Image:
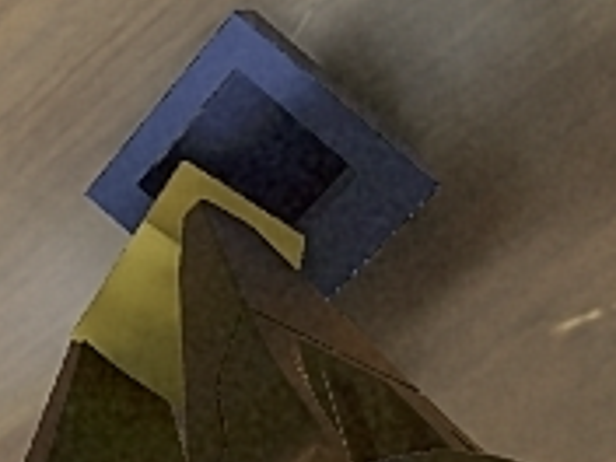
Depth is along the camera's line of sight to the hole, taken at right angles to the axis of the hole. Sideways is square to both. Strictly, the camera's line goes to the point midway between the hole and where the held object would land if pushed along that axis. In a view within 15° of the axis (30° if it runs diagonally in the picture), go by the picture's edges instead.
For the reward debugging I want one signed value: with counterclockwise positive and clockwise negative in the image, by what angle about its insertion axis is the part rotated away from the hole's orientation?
7°
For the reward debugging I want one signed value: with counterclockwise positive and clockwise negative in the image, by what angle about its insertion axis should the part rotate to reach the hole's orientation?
-7°
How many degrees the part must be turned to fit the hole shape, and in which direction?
7° clockwise
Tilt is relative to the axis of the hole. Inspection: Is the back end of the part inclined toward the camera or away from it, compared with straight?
The back end is inclined 10° away from the camera.
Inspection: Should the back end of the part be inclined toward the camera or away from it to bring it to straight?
The back end should be inclined 10° toward the camera.
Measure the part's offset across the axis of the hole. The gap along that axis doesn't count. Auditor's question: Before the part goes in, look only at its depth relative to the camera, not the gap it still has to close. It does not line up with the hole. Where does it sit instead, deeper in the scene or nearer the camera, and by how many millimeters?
Deeper in the scene, 13.4 mm
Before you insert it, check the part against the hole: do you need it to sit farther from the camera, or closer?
Closer
